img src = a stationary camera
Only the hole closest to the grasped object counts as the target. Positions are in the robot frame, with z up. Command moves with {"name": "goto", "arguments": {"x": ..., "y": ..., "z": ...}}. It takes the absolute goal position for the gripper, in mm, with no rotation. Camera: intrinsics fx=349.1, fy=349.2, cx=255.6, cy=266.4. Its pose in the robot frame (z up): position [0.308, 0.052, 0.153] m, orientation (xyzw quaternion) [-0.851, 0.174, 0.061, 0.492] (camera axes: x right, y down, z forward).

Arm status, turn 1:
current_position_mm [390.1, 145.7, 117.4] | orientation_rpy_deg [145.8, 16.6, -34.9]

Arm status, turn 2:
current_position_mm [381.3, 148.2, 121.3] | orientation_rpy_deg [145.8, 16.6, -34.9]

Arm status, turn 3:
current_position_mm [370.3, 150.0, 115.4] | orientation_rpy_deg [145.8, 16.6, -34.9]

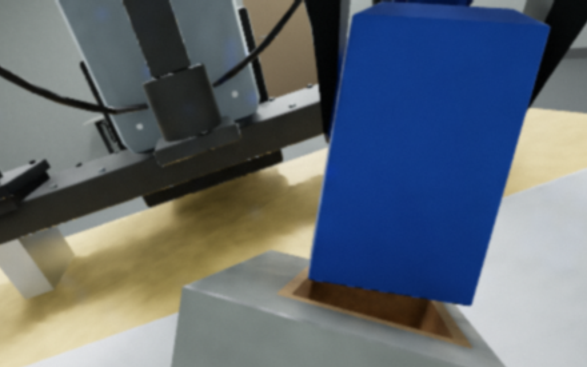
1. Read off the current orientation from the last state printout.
[145.8, 16.6, -34.9]
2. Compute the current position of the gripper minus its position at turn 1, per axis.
[-19.8, 4.3, -2.0]
